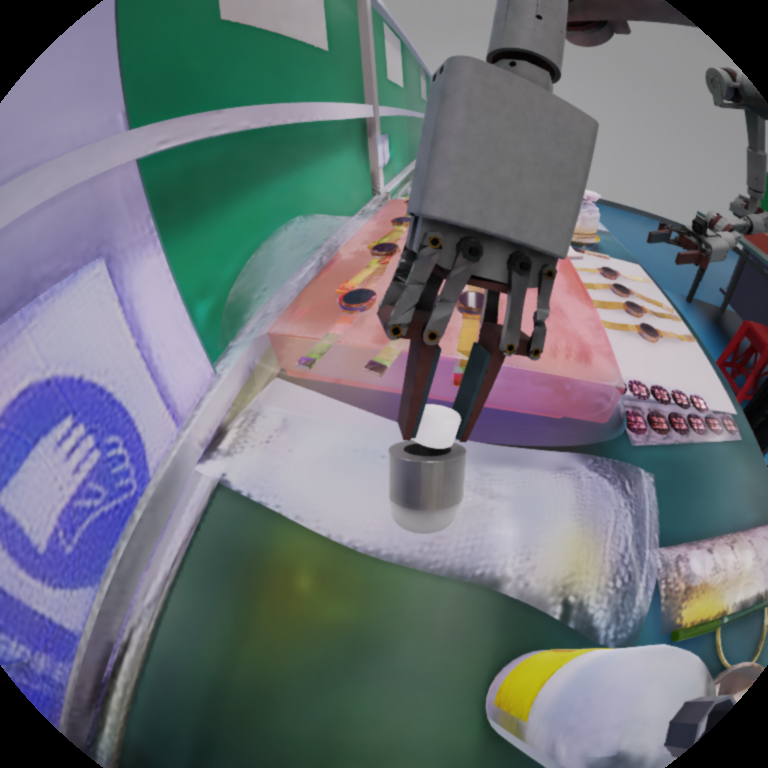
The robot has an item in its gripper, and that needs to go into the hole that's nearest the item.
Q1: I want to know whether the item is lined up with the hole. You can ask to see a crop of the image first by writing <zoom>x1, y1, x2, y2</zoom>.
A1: <zoom>380, 380, 490, 490</zoom>
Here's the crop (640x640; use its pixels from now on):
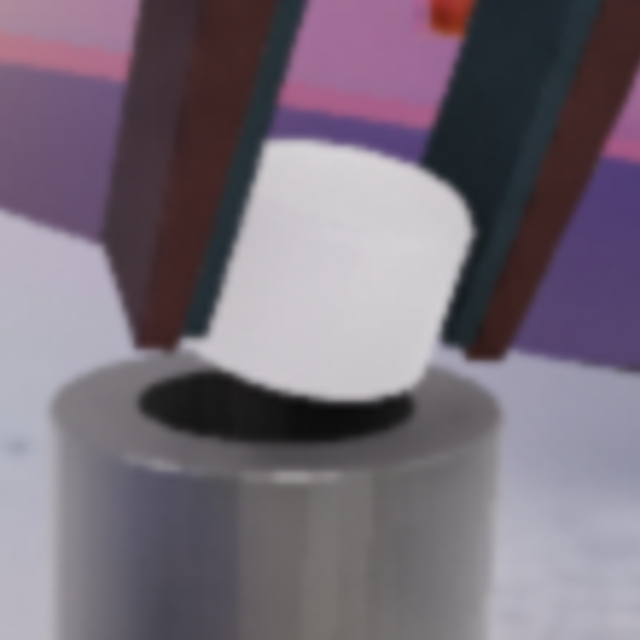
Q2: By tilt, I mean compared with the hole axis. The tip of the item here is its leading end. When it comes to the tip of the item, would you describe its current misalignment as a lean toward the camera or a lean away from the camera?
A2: Away
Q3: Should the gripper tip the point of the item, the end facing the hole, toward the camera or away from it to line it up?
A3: Toward the camera
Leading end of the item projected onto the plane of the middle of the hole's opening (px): [299, 407]
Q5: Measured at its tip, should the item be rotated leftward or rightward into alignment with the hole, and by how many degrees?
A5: Rightward, 11°
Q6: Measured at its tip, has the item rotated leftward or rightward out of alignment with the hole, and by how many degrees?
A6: Leftward, 11°
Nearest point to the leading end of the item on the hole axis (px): [277, 335]
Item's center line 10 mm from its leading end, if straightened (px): [302, 249]
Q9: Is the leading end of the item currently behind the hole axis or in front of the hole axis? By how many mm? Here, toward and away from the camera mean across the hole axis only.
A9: Hard to tell from this view: probably between 3.0 mm in front and 7.0 mm behind. A closer look or another angle would help.
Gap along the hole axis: 7.7 mm
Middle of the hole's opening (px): [276, 402]
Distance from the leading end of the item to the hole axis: 3.0 mm
